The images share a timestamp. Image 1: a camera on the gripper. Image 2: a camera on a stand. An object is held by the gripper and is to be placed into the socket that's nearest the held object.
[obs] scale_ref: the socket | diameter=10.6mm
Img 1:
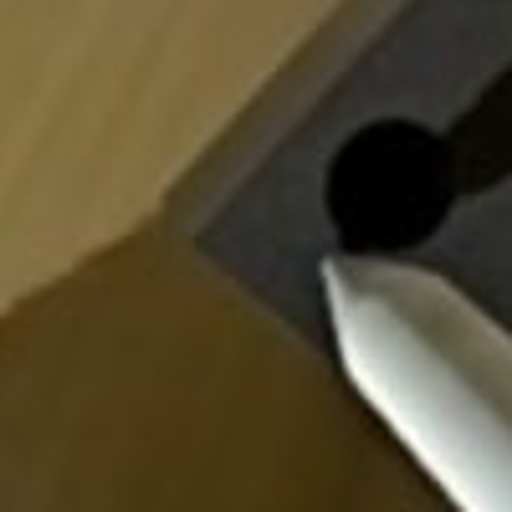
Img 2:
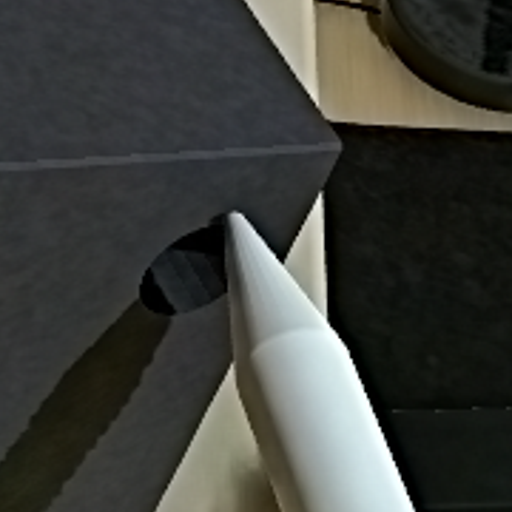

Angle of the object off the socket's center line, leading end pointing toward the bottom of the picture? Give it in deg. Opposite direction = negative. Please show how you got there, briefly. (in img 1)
Leading end at (333, 261)
20 mm back along its center line: (419, 348)
If it were straight, that would be at (379, 305)
The difference has a component of 47.7 px toward the bottom of the picture
At about 15.25 px/mm, that's 47.7 / 15.25 = 3.1 mm
Its back end leans asin(3.1 / 20) = 9° that way, so its leading end points toward the top of the picture
Final answer: -9
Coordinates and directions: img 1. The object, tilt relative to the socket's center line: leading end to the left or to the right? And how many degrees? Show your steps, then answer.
Leading end at (333, 261)
20 mm back along its center line: (419, 348)
If it were straight, that would be at (379, 305)
The difference has a component of 42.4 px to the right
At about 14.76 px/mm, that's 42.4 / 14.76 = 2.9 mm
Its back end leans asin(2.9 / 20) = 8° that way, so its leading end points to the left
Final answer: 8° left
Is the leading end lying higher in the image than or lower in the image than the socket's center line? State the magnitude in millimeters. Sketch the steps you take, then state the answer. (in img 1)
Leading end at (333, 261), socket at (392, 185)
Gap along the axis ≈ 1.0 mm
Pushed straight in, it lands at (331, 259)
Its miss has a component of 70.8 px toward the bottom of the picture
Scale that way ≈ 12.84 px/mm
Offset = 70.8 / 12.84 = 5.5 mm
Final answer: 5.5 mm lower
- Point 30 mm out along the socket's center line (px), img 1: (480, 235)
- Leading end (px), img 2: (231, 216)
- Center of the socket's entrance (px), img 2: (197, 270)
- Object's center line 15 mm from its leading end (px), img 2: (284, 351)
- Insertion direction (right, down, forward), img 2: [-0.46, -0.76, 0.46]
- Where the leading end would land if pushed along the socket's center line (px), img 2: (226, 208)
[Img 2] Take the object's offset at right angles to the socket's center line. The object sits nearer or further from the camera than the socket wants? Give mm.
Nearer, 5.5 mm.
